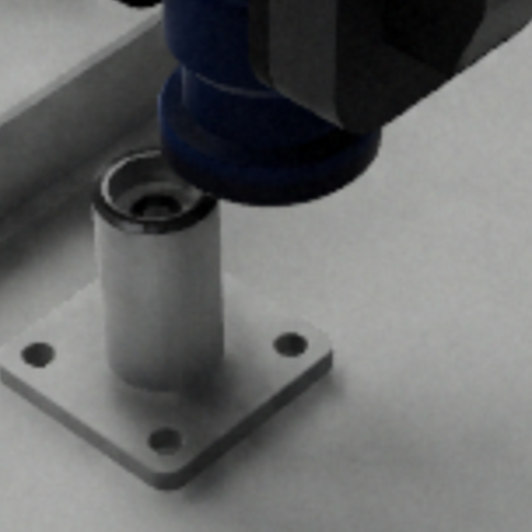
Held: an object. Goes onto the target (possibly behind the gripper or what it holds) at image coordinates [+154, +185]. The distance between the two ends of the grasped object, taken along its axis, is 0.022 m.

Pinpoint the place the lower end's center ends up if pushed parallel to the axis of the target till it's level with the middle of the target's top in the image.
[270, 160]

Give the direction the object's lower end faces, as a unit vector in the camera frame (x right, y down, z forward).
[0.03, 0.69, 0.72]

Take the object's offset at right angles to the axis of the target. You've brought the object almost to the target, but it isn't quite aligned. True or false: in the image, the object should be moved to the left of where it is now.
True

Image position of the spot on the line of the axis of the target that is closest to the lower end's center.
[153, 164]

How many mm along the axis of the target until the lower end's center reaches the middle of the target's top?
2 mm

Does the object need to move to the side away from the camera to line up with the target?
No

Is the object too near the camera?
No

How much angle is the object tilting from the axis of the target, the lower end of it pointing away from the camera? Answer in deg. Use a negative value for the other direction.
-0.4
